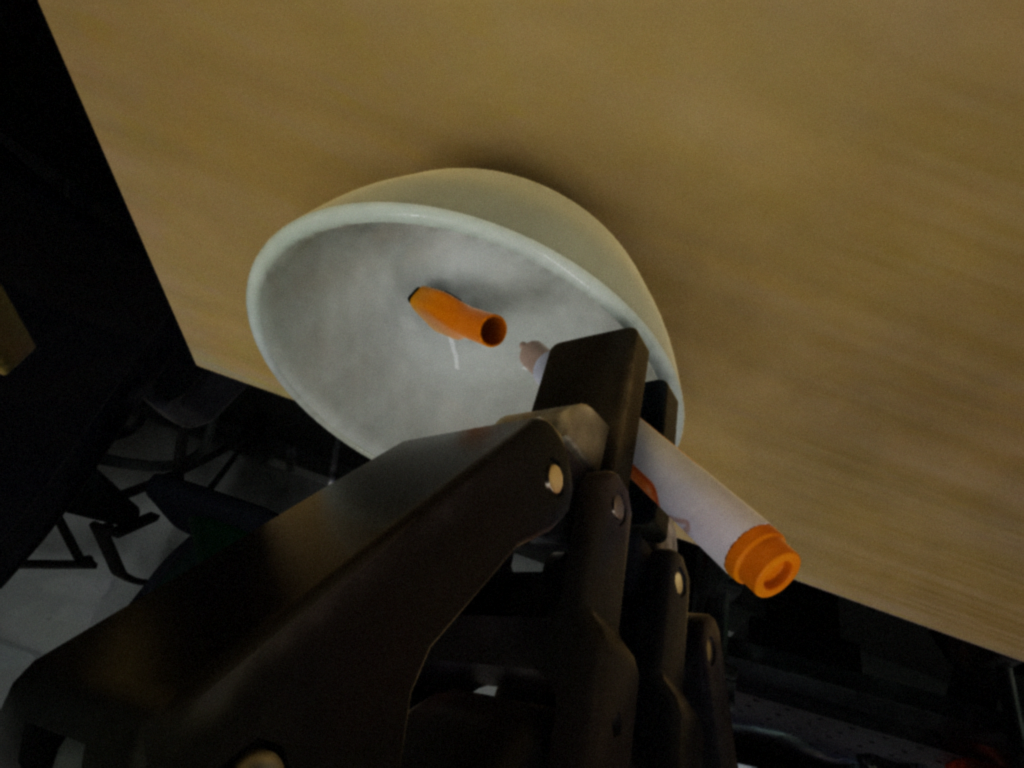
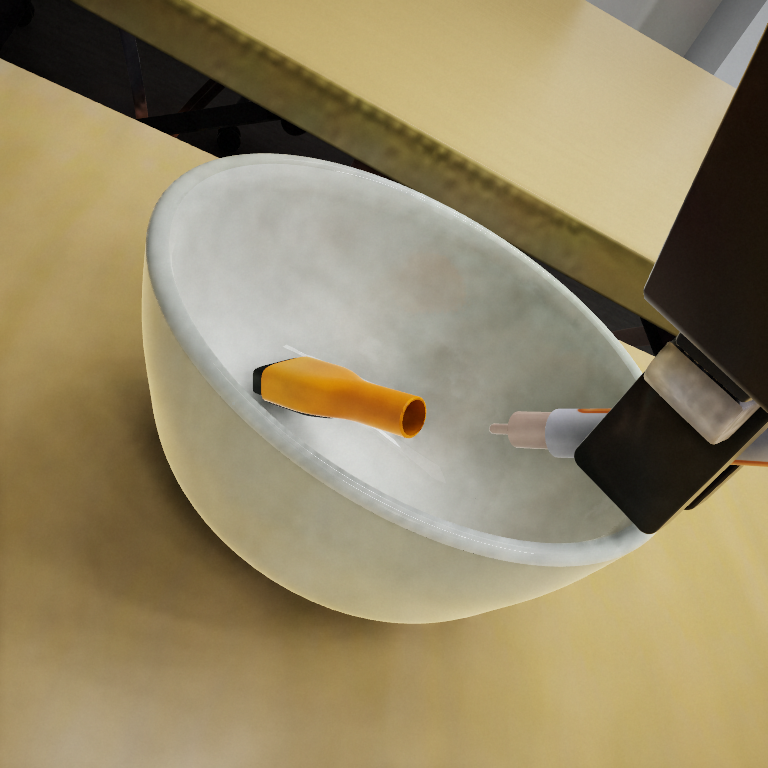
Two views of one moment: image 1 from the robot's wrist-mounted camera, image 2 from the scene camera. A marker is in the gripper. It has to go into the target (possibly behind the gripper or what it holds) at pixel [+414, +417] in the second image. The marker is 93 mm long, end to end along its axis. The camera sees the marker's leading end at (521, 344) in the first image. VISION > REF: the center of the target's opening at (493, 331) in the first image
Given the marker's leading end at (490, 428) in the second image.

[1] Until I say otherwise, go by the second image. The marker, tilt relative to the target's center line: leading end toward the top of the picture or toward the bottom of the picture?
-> down
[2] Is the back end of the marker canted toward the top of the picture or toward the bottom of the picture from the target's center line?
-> up
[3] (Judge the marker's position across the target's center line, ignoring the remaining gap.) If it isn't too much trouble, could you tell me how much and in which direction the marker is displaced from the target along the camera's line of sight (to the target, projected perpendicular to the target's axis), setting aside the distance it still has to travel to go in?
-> 1.2 mm away from the camera
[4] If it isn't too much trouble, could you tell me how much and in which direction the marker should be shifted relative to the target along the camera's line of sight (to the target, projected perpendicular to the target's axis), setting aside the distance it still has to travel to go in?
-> 1.2 mm toward the camera
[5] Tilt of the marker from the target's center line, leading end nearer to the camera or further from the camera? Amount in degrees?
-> further, 6°
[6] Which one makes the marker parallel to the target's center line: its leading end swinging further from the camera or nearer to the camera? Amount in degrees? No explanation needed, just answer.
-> nearer, 6°
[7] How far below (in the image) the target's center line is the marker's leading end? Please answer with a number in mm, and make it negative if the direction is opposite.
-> -2.7
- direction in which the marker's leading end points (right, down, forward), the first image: [-0.39, -0.43, 0.81]
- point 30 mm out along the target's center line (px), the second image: (522, 450)
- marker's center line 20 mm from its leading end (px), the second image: (567, 430)
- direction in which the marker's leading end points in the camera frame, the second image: [-0.74, 0.01, 0.67]
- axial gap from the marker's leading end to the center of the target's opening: 20.1 mm
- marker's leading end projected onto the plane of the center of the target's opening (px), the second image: (419, 407)
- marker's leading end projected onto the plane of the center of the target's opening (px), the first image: (485, 331)
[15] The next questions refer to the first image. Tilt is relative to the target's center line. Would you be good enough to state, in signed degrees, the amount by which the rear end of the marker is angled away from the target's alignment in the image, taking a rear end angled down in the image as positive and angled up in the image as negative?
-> +13°
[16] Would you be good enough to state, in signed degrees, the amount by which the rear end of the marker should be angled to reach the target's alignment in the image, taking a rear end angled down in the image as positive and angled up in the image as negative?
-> -13°
